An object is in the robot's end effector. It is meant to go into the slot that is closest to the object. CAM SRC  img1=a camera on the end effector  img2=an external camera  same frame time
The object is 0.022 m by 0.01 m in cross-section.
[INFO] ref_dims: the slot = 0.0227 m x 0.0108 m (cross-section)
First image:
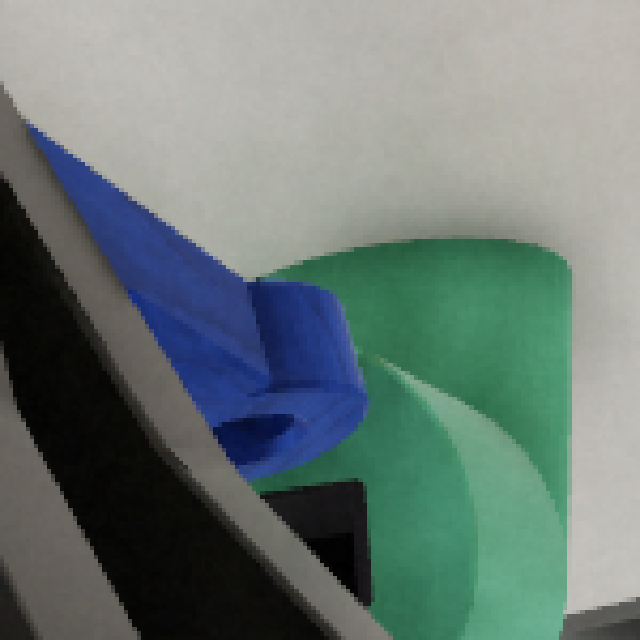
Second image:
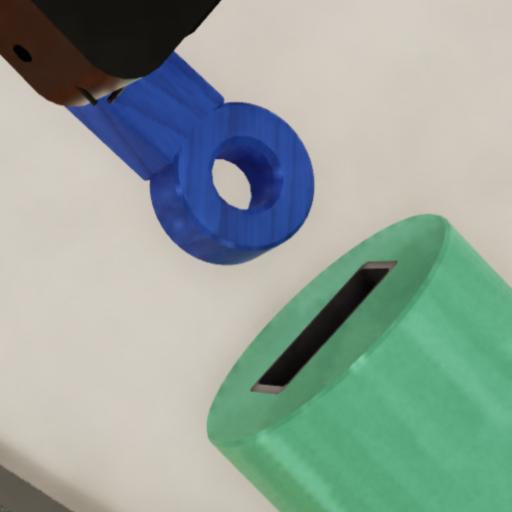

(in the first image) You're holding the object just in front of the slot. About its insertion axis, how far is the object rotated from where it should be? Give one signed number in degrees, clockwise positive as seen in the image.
-12.0°
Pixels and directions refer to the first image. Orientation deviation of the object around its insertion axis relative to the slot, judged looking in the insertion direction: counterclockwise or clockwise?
counterclockwise
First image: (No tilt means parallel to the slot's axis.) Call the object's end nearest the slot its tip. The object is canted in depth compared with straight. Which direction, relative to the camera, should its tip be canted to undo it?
Away from the camera
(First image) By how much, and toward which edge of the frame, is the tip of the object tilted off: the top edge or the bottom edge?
4.1° toward the bottom edge
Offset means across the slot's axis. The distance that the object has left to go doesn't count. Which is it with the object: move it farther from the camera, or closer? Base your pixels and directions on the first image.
Move it farther from the camera, 3 mm.
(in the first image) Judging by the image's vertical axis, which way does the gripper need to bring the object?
Down
